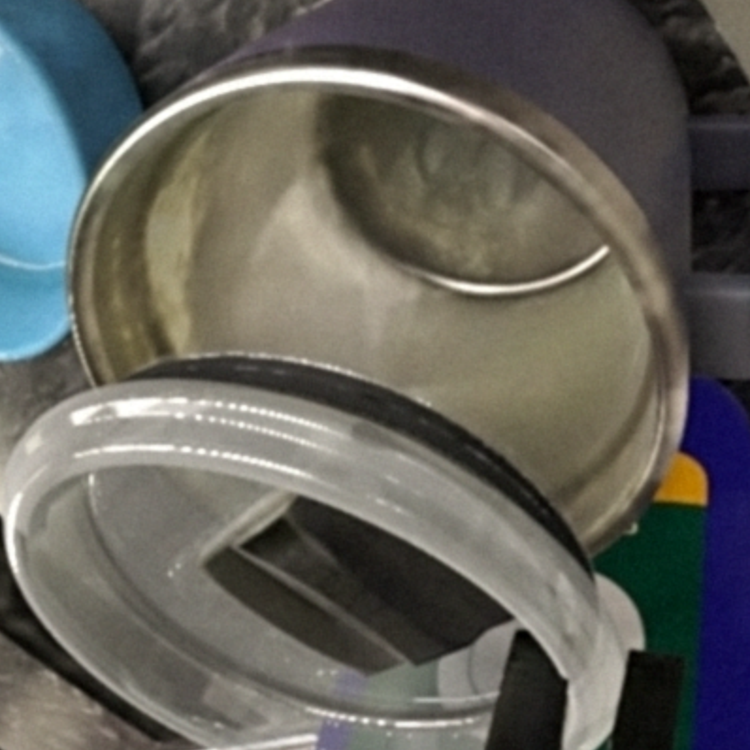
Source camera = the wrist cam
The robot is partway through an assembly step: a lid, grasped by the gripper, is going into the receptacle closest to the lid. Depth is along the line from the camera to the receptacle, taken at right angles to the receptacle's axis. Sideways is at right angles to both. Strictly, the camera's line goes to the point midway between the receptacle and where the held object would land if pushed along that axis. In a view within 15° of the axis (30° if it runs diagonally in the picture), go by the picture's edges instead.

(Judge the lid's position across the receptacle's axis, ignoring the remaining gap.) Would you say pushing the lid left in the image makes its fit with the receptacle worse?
No
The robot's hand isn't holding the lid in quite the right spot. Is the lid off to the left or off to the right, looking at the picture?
It's off to the right.
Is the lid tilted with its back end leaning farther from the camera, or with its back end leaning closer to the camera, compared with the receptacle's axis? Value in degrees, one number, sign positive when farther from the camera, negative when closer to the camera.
+1
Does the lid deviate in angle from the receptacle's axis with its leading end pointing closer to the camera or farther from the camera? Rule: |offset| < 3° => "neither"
neither
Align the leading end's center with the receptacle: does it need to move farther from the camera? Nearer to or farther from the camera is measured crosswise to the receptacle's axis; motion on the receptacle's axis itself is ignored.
No
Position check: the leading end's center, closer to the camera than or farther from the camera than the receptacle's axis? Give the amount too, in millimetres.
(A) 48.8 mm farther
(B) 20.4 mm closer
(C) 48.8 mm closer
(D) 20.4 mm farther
D
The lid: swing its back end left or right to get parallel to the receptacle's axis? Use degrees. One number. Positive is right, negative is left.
-1
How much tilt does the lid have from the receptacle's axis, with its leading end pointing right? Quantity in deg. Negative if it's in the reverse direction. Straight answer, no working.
-1
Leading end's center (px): (324, 562)
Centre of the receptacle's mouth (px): (343, 392)
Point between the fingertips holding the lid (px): (594, 686)
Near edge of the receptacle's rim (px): (469, 129)
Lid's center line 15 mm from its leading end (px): (289, 649)
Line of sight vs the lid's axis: 57°
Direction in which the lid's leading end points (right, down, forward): [0.18, -0.75, 0.64]
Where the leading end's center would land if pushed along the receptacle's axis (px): (350, 500)
